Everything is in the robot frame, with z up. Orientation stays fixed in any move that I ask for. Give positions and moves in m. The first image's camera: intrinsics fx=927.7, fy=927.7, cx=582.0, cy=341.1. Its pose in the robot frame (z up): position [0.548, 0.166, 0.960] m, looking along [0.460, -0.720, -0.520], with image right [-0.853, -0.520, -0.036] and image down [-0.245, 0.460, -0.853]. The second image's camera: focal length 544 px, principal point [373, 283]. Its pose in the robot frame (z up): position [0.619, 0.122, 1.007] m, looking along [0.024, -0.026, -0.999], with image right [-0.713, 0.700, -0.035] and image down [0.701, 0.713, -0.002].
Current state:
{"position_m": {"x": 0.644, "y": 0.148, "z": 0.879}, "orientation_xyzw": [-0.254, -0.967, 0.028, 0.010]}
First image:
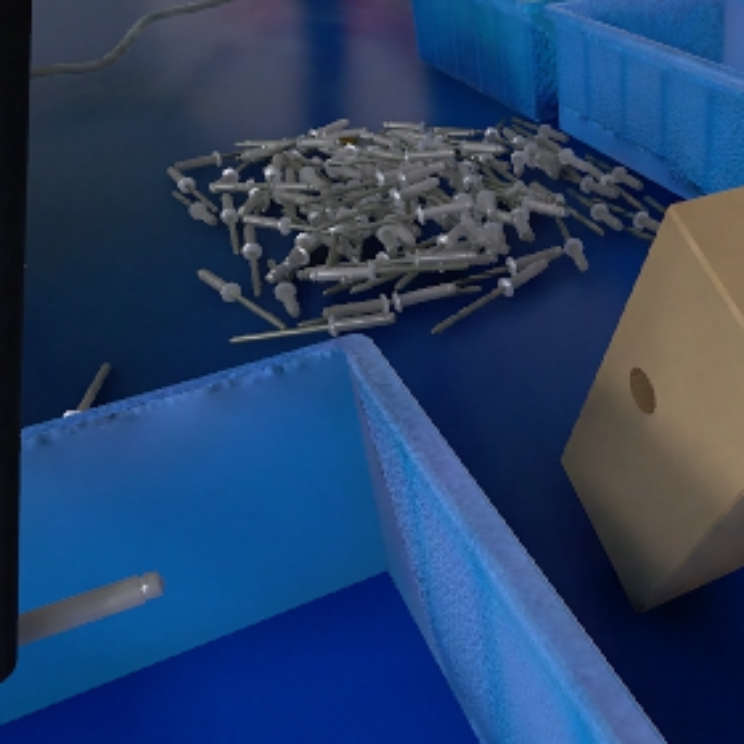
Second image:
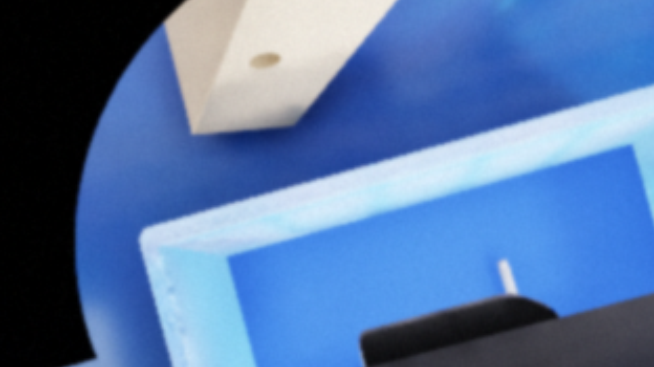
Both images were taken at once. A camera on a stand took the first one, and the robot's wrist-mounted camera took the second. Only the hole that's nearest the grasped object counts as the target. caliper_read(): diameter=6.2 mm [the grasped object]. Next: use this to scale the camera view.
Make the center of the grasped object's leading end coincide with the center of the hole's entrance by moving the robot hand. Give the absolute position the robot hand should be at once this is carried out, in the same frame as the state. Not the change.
{"x": 0.615, "y": 0.085, "z": 0.877}

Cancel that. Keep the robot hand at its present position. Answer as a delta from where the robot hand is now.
{"x": 0.000, "y": 0.000, "z": 0.000}
